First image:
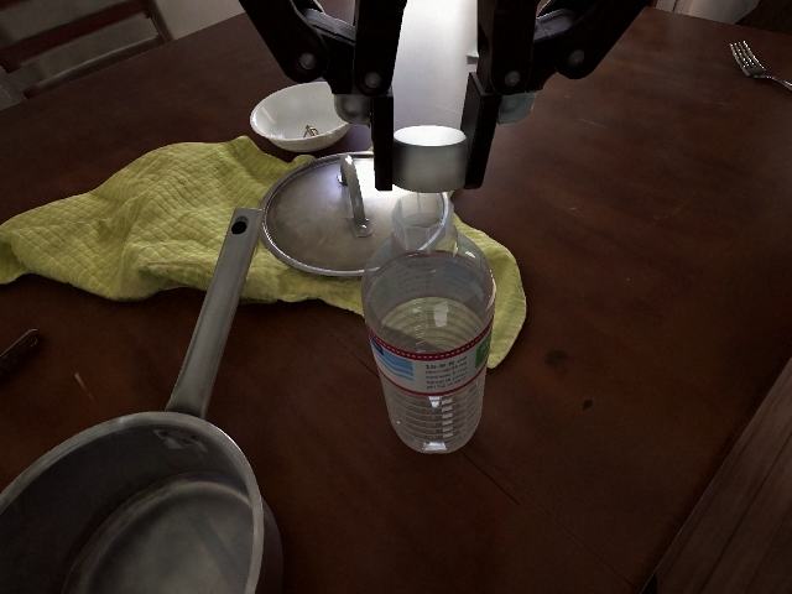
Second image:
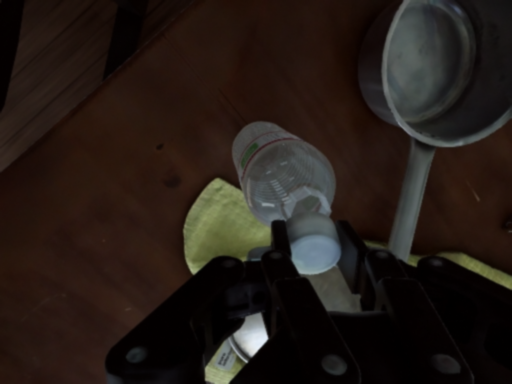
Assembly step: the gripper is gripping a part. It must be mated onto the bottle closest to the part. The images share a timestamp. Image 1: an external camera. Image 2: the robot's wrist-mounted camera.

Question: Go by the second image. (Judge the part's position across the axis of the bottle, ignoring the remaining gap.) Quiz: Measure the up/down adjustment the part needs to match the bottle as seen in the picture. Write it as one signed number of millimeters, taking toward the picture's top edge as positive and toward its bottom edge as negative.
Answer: +7.8 mm

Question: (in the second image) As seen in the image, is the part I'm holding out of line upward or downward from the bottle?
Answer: downward

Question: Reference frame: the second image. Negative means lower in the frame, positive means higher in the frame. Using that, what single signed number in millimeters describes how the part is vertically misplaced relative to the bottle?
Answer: -7.8 mm

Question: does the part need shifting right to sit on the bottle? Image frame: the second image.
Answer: yes

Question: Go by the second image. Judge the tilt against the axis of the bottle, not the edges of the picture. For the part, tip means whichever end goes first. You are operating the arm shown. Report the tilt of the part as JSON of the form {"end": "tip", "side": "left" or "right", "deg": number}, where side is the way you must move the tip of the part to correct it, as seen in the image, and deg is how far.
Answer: {"end": "tip", "side": "left", "deg": 7}

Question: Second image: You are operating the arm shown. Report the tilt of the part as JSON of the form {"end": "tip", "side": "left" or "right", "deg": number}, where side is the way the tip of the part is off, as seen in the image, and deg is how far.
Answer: {"end": "tip", "side": "right", "deg": 7}

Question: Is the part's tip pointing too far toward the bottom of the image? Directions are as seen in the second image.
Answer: No

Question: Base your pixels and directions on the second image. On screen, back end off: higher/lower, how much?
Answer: Lower, 16°
